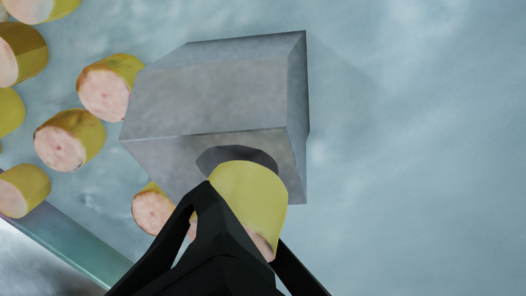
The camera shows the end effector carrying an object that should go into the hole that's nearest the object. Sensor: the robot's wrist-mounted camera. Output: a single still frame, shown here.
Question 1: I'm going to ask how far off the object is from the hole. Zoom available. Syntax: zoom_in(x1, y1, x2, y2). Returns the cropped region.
zoom_in(140, 70, 340, 270)
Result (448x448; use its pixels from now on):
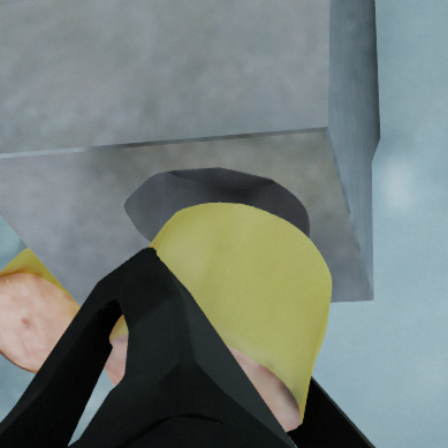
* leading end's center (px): (248, 253)
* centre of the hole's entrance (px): (220, 218)
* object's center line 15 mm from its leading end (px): (227, 313)
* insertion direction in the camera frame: [0.04, -0.84, 0.54]
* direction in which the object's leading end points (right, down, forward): [0.26, -0.72, 0.65]
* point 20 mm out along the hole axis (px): (213, 304)
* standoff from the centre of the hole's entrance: 10 mm
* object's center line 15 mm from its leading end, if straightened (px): (244, 322)
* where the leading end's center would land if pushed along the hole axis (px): (251, 208)

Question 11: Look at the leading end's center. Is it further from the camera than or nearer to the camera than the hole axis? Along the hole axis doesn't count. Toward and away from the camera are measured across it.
nearer

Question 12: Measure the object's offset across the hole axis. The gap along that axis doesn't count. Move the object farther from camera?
Yes

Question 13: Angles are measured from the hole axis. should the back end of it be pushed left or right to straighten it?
right

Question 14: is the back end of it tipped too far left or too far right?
left

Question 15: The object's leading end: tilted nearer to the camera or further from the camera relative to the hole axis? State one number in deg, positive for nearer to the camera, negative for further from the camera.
-8

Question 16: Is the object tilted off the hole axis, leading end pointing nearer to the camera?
no
